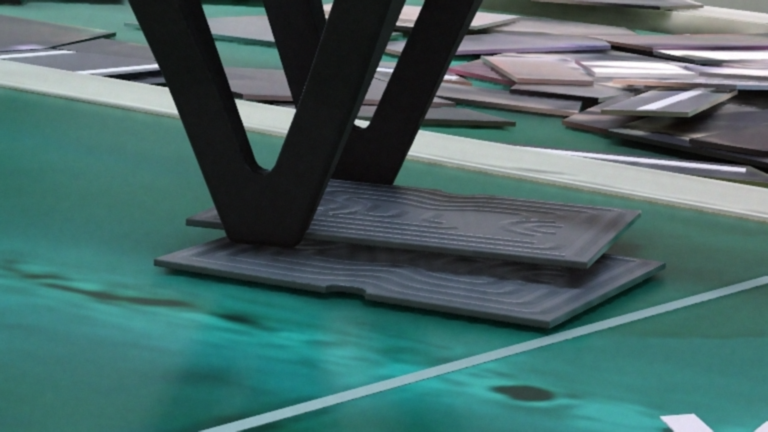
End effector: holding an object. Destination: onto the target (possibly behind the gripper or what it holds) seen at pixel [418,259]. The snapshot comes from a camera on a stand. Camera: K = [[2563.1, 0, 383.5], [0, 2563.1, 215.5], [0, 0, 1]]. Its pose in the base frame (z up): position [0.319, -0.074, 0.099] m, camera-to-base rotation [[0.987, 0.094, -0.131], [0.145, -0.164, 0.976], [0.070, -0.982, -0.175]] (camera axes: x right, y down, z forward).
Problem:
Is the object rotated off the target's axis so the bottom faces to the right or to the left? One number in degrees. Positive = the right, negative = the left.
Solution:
0
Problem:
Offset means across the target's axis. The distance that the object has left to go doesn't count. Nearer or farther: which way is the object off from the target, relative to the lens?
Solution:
Farther
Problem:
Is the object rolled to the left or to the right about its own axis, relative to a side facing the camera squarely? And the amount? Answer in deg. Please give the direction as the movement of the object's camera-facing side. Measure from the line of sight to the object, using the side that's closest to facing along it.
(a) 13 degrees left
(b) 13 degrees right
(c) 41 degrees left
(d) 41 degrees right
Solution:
a
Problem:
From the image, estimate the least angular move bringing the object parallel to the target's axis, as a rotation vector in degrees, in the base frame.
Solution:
[1, 0, 0]
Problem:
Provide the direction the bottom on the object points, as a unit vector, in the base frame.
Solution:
[0.01, -0.01, -1.00]
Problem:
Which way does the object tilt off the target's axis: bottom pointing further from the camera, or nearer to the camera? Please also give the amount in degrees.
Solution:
1 degree nearer
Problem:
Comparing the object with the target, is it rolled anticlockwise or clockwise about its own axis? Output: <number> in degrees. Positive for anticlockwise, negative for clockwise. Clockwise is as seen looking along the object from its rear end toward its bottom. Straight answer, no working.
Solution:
9
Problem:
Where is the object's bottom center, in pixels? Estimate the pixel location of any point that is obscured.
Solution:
[423, 223]
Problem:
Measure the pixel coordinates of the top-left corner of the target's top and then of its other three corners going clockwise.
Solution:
[151, 257], [308, 208], [668, 261], [551, 320]
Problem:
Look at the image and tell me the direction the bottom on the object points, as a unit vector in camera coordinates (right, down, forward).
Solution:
[-0.07, 0.98, 0.16]
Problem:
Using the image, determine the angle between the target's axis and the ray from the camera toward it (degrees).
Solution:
79
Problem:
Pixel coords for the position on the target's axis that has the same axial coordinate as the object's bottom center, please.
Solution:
[419, 245]
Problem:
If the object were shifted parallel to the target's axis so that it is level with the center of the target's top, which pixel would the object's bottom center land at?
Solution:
[422, 236]
